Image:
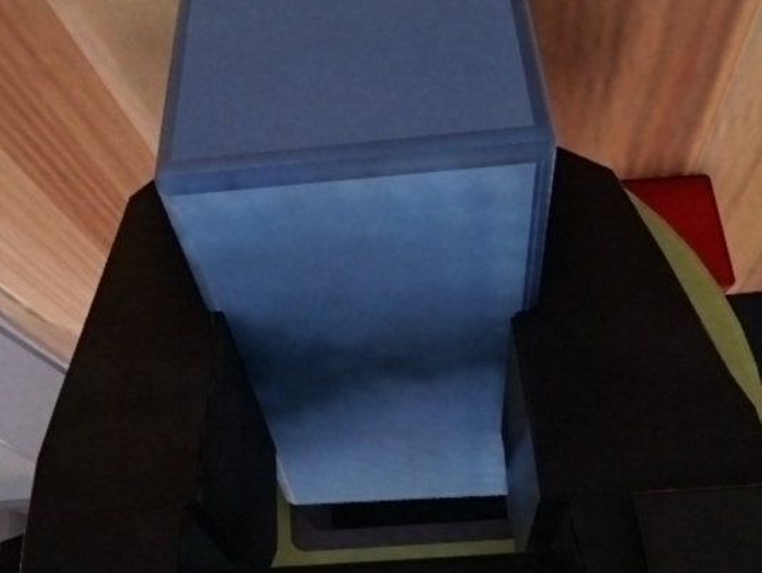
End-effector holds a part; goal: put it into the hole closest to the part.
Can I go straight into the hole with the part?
Not yet. Tilt the part's rear end 13 deg toward the camera, pivoting on its leading end. Shift the part 2 mm right. Then slide it straight in.
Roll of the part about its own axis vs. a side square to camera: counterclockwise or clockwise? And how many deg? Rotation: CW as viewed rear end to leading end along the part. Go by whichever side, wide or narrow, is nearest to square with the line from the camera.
Clockwise, 3 deg
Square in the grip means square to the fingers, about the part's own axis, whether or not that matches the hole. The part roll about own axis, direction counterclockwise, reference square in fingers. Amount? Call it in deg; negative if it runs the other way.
-1
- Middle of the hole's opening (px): [412, 411]
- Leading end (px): [393, 400]
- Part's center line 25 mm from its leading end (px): [380, 290]
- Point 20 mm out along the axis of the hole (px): [411, 365]
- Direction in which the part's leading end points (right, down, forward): [0.14, 0.57, 0.81]
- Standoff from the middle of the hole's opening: 6 mm
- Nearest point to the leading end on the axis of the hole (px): [412, 399]
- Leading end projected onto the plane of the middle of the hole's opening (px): [394, 412]
